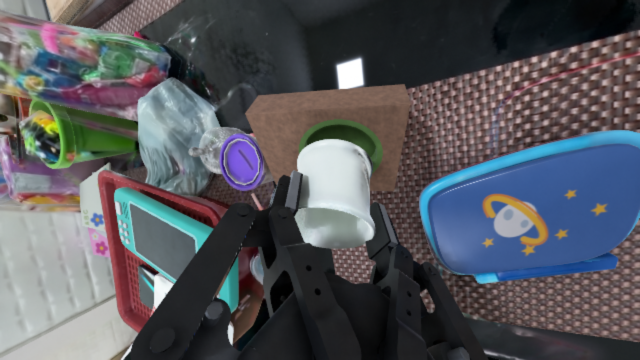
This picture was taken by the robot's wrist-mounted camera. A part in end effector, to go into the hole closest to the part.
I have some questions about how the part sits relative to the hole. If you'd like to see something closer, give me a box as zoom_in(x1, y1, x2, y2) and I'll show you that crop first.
zoom_in(250, 90, 420, 260)
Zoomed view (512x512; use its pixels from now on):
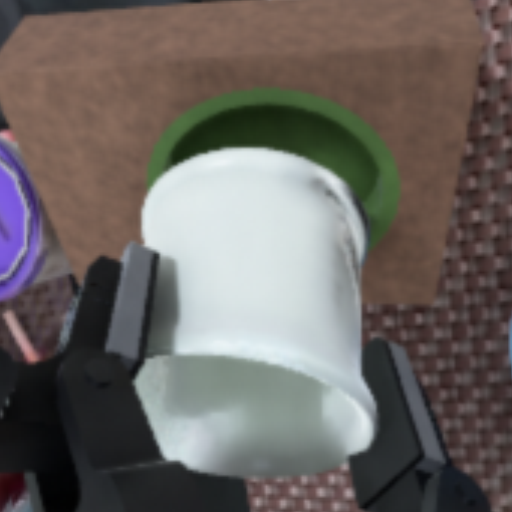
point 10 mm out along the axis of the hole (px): (266, 220)
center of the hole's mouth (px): (269, 198)
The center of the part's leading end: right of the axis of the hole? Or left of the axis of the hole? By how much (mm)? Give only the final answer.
3 mm left
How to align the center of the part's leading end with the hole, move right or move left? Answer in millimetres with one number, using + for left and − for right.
-3
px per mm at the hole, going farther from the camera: 2.5
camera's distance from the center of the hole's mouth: 19.2 cm
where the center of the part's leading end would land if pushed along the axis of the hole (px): (258, 196)
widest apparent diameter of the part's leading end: 224 px
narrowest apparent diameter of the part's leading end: 150 px
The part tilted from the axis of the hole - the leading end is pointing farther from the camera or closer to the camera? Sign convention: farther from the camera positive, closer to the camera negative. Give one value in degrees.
-4
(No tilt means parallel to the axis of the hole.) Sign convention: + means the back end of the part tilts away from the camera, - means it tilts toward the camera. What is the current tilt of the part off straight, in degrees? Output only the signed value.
+4
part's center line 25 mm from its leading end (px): (245, 299)
